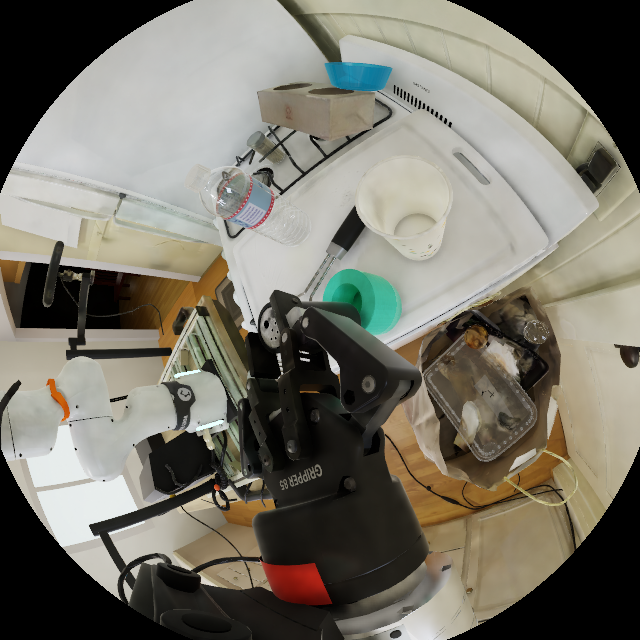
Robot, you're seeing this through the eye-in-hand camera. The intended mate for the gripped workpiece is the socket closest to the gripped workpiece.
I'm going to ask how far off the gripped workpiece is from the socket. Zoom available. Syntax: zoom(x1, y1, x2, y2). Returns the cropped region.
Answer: zoom(230, 250, 390, 410)
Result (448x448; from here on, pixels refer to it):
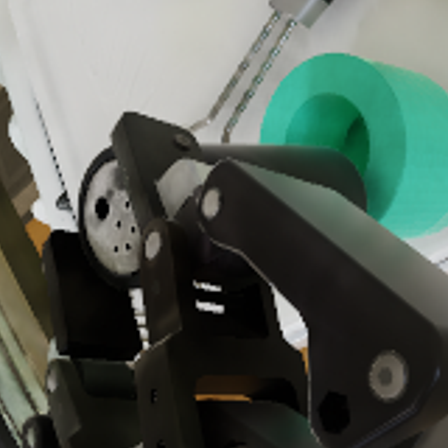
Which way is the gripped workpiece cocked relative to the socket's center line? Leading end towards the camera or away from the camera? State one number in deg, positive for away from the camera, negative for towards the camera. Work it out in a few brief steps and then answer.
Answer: Leading end at (320, 202)
50 mm back along its center line: (228, 209)
If it were straight, that would be at (212, 203)
The difference has a component of 14.3 px towards the camera
At about 2.13 px/mm, that's 14.3 / 2.13 = 6.7 mm
Its rear end leans asin(6.7 / 50) = 8° that way, so its leading end points away from the camera
Answer: 8
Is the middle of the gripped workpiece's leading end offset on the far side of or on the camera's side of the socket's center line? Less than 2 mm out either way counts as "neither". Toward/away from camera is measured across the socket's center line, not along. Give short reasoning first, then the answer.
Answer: Leading end at (320, 202), socket at (324, 149)
Gap along the axis ≈ 6.1 mm
Pushed straight in, it lands at (331, 202)
Its miss has a component of 8.6 px towards the camera
Scale that way ≈ 2.06 px/mm
Offset = 8.6 / 2.06 = 4.2 mm
Answer: camera's side
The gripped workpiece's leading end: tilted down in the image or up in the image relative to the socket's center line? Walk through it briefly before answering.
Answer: Leading end at (320, 202)
50 mm back along its center line: (228, 209)
If it were straight, that would be at (212, 203)
The difference has a component of 4.5 px down in the image
At about 3.29 px/mm, that's 4.5 / 3.29 = 1.4 mm
Its rear end leans asin(1.4 / 50) = 2° that way, so its leading end points up in the image
Answer: up
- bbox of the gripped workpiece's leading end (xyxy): [275, 145, 369, 258]
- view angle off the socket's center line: 41°
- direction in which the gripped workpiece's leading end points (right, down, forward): [0.63, -0.04, 0.77]
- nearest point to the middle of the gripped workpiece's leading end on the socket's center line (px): (313, 148)
